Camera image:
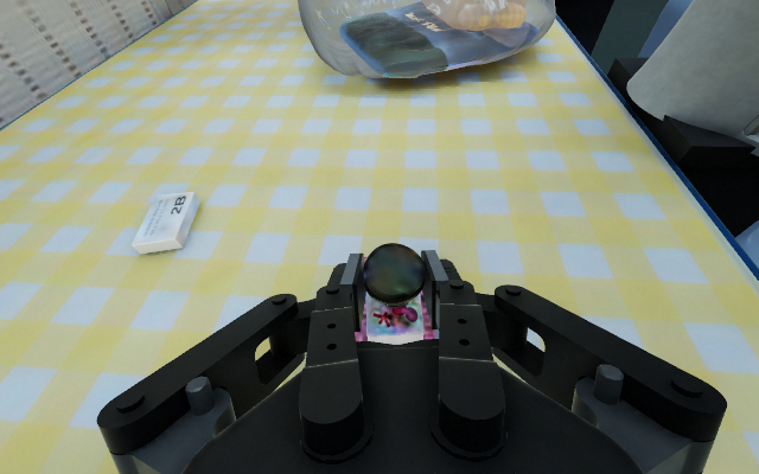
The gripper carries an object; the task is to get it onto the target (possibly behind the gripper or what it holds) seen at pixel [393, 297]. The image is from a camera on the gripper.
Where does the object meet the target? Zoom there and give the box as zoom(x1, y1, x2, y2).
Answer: zoom(340, 220, 500, 380)
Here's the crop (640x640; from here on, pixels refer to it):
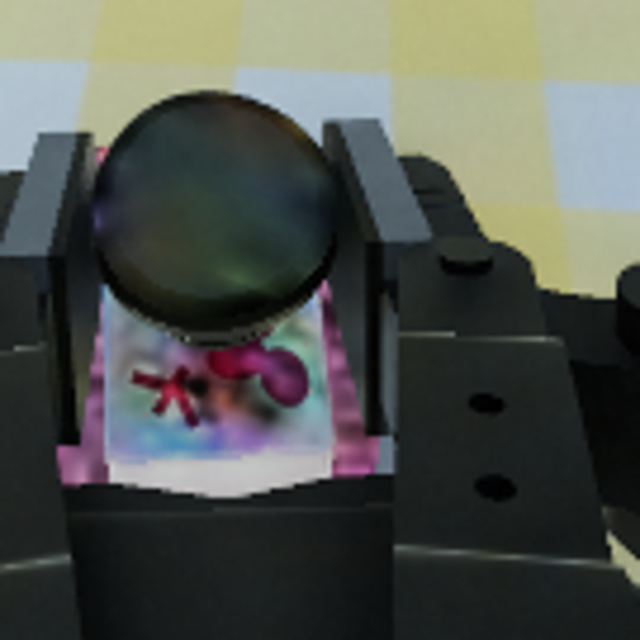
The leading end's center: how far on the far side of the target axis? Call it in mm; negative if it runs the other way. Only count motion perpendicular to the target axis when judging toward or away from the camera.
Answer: 2
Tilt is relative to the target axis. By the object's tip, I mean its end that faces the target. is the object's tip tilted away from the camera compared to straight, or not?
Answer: yes
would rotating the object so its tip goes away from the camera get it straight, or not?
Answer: no
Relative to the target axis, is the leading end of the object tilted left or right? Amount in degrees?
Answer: 0 deg
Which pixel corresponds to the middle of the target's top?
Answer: (211, 307)
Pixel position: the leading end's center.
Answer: (211, 276)
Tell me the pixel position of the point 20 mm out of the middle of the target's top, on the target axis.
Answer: (208, 230)
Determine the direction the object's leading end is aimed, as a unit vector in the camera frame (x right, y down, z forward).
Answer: [0.05, 0.48, 0.88]
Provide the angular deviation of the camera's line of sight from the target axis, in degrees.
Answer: 28 deg
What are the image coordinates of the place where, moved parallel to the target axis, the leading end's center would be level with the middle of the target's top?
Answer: (212, 295)
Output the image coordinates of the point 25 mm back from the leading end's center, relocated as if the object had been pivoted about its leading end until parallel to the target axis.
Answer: (207, 171)
